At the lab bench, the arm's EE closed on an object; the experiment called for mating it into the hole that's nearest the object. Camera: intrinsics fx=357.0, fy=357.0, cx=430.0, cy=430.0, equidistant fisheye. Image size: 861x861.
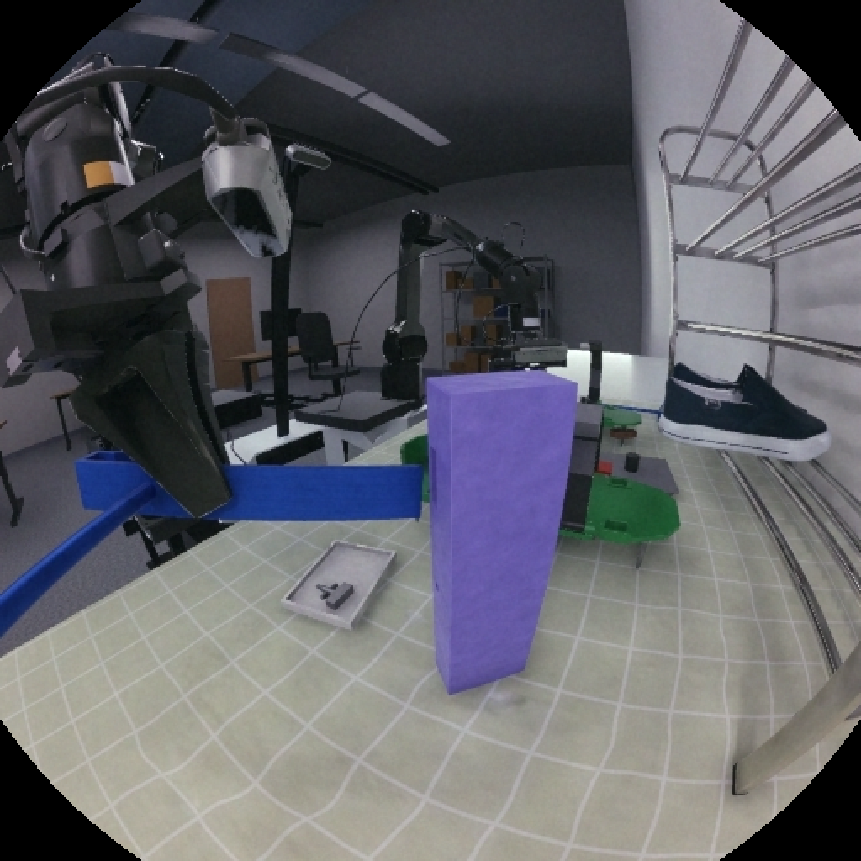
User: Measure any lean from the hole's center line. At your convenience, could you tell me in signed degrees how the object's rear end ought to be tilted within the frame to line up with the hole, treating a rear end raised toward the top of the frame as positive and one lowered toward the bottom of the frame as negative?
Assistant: -7°
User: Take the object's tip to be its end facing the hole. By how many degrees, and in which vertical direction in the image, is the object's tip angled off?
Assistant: 7° down
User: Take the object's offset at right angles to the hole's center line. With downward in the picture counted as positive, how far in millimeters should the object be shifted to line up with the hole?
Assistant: -4.5 mm
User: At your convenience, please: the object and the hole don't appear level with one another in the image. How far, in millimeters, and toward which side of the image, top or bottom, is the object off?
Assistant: Toward the bottom, 4.5 mm
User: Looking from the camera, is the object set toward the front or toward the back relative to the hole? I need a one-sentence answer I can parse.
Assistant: It is set toward the back.
